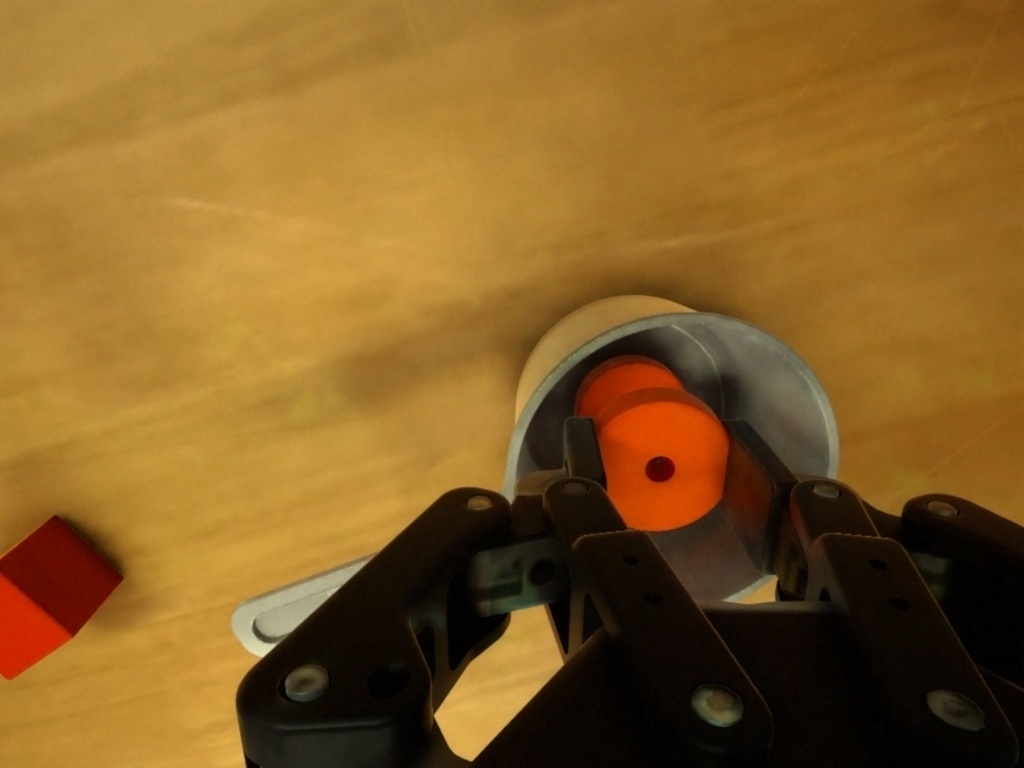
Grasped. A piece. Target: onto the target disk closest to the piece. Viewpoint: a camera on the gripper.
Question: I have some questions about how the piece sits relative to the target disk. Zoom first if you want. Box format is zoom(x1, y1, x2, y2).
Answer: zoom(490, 260, 800, 570)
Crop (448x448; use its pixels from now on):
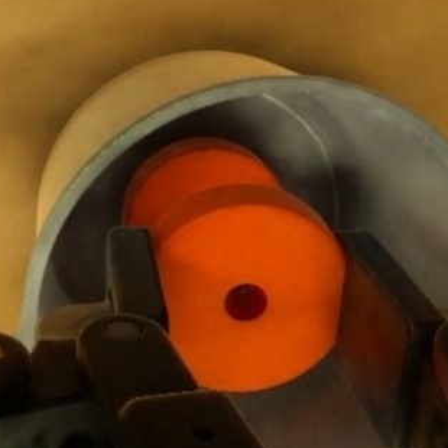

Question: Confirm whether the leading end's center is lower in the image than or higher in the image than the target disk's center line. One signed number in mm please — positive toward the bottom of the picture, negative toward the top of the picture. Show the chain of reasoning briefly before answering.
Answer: Leading end at (234, 275), target disk at (208, 226)
Gap along the axis ≈ 40.8 mm
Pushed straight on, it lands at (188, 201)
Its miss has a component of 26.0 px toward the top of the picture
Scale that way ≈ 4.22 px/mm
Offset = 26.0 / 4.22 = 6.2 mm
Answer: -6.2

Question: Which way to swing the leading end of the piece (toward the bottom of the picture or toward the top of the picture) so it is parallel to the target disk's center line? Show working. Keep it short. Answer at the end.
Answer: Leading end at (234, 275)
10 mm back along its center line: (245, 303)
If it were straight, that would be at (249, 299)
The difference has a component of 3.8 px toward the bottom of the picture
At about 5.34 px/mm, that's 3.8 / 5.34 = 0.7 mm
Its back end leans asin(0.7 / 10) = 4° that way, so its leading end points toward the top of the picture
Answer: Down

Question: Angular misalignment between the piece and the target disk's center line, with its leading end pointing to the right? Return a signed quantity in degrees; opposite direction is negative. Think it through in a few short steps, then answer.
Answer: Leading end at (234, 275)
10 mm back along its center line: (245, 303)
If it were straight, that would be at (249, 299)
The difference has a component of 4.0 px to the left
At about 5.78 px/mm, that's 4.0 / 5.78 = 0.7 mm
Its back end leans asin(0.7 / 10) = 4° that way, so its leading end points to the right
Answer: 4

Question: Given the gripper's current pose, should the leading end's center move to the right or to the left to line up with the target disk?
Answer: Right

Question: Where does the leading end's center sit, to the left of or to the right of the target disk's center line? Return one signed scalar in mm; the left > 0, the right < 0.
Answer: 4.9

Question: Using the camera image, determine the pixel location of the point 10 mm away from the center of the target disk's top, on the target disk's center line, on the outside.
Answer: (219, 243)

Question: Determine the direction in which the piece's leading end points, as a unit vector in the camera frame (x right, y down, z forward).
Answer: [0.02, -0.37, 0.93]

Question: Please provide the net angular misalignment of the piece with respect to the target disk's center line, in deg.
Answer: 6
